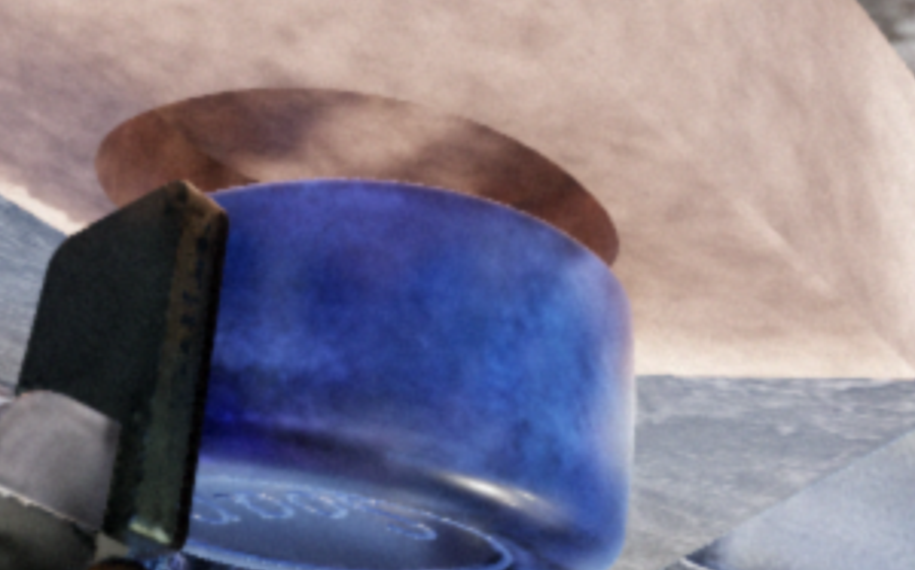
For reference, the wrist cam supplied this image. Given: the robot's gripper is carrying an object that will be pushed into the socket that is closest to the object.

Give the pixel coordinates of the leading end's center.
[334, 292]

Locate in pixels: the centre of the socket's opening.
[327, 217]

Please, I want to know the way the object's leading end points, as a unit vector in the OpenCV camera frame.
[0.23, -0.82, 0.52]

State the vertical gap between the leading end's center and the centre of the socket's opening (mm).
10.9

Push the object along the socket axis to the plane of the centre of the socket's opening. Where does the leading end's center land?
[357, 216]

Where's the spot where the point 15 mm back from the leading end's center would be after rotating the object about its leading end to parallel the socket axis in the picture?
[299, 407]

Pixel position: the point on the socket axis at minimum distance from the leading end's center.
[304, 292]

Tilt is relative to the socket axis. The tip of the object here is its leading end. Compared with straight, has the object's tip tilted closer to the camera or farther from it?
Farther from the camera.

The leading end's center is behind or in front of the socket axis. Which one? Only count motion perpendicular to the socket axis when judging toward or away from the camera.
In front

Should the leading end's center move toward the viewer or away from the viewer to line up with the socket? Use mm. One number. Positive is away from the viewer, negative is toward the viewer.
3.3

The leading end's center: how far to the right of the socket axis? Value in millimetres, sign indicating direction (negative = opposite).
3.7

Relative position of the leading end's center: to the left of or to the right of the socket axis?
Right

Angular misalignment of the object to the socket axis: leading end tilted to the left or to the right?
Left

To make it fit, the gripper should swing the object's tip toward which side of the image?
Right

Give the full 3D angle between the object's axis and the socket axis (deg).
7
